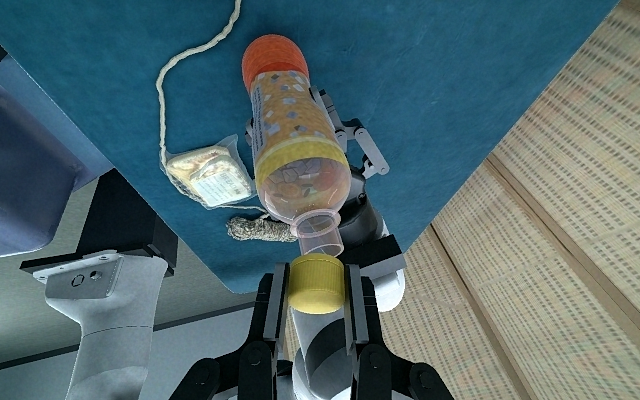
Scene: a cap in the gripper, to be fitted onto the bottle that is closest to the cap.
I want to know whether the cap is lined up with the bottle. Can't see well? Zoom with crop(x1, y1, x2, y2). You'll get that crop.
crop(260, 210, 380, 330)
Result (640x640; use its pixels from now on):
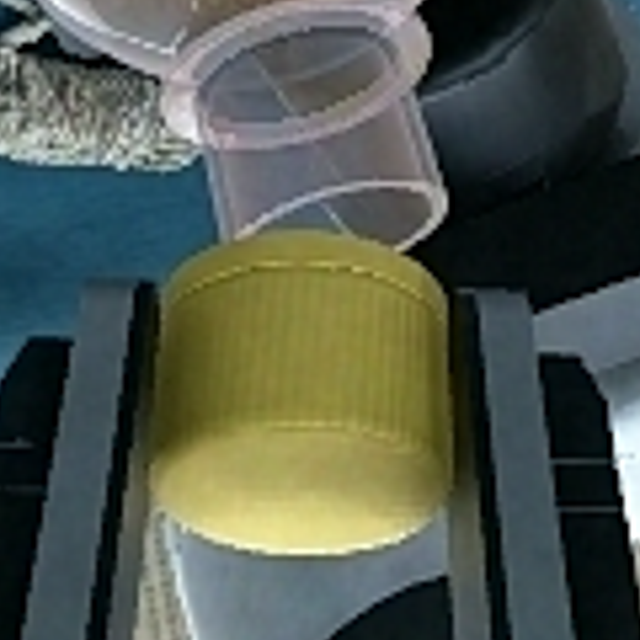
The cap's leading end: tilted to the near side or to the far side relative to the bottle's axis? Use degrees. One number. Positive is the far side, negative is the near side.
+14
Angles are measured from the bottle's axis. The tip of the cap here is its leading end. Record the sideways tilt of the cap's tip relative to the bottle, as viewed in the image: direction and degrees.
Right, 14°
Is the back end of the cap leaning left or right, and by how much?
Left, 14°
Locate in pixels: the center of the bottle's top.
(338, 234)
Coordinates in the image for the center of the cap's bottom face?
(304, 311)
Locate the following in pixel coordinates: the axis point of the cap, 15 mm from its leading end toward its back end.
(300, 445)
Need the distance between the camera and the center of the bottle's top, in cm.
14.7 cm
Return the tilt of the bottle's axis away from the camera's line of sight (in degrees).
69°
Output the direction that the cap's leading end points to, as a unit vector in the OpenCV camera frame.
[0.02, -0.69, 0.72]
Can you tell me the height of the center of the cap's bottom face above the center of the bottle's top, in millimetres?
6.7 mm
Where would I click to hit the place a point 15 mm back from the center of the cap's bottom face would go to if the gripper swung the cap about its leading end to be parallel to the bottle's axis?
(339, 452)
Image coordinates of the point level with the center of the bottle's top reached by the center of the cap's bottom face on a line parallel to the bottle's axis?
(289, 253)
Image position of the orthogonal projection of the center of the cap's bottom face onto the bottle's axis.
(354, 291)
